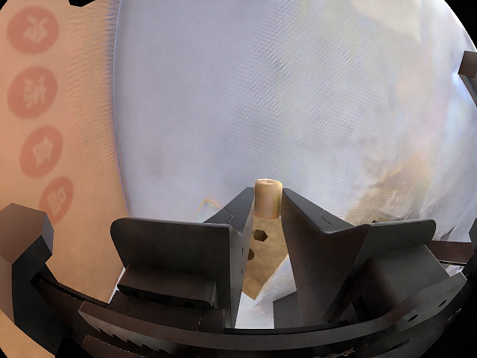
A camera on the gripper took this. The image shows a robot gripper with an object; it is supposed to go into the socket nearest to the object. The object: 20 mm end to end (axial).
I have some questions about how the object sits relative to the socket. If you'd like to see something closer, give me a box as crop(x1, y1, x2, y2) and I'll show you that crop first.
crop(190, 160, 320, 290)
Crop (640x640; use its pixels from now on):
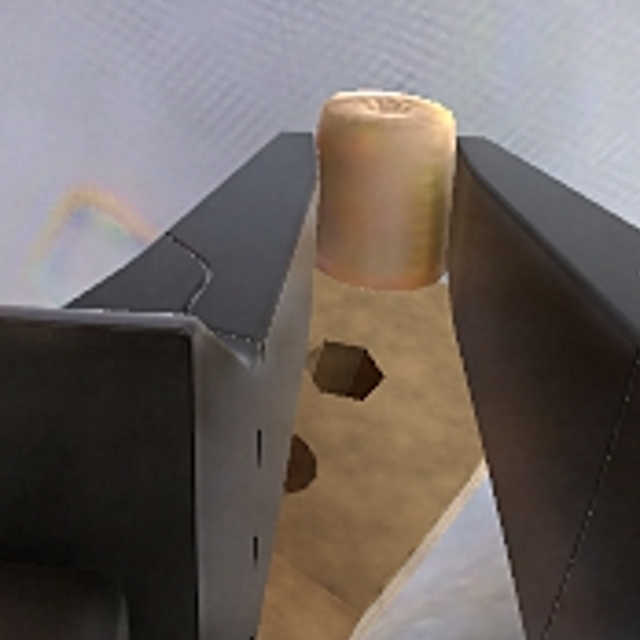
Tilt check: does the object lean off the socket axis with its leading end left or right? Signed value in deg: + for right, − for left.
+12
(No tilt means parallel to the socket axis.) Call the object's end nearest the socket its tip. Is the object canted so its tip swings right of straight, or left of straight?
Right
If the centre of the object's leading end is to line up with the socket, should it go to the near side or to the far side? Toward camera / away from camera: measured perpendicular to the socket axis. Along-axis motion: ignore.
Near side
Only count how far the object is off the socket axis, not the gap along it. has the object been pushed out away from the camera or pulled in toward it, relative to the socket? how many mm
pushed out away from the camera, 2.8 mm
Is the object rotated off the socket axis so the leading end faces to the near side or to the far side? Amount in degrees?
7° to the near side
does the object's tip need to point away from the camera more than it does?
yes
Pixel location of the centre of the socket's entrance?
x=257, y=452
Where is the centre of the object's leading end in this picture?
x=374, y=265
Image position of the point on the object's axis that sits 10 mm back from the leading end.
x=381, y=187
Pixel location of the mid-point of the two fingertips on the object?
x=375, y=178
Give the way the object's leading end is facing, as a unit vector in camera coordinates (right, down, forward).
[-0.01, 0.93, 0.36]
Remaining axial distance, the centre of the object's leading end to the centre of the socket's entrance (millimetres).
35.1 mm
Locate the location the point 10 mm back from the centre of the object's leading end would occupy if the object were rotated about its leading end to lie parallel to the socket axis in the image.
x=397, y=196
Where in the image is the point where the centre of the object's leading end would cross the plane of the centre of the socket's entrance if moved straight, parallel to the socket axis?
x=308, y=452
